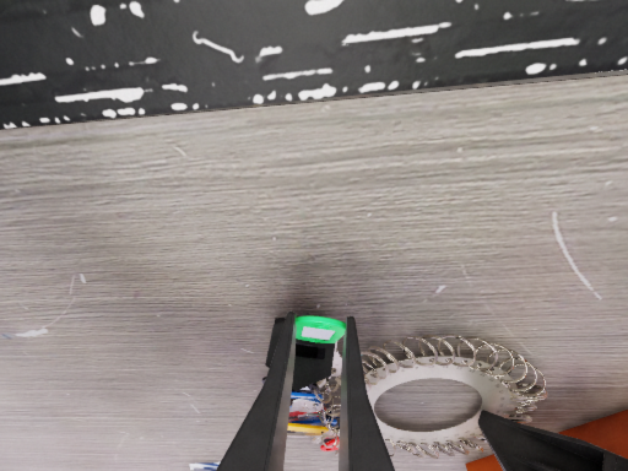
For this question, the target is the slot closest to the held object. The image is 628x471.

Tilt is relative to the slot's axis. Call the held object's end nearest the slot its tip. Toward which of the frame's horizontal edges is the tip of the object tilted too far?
Toward the bottom edge
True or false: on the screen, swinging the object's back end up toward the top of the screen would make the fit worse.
True
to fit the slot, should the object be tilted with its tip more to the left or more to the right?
left
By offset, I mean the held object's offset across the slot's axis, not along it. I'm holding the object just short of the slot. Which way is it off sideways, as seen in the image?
Right.
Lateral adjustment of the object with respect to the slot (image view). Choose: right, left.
Left
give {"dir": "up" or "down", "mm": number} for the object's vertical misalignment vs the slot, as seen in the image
{"dir": "up", "mm": 5.2}
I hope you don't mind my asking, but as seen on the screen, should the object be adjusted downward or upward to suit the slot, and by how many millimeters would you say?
Downward, 5.2 mm
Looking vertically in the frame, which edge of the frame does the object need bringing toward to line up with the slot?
The bottom edge
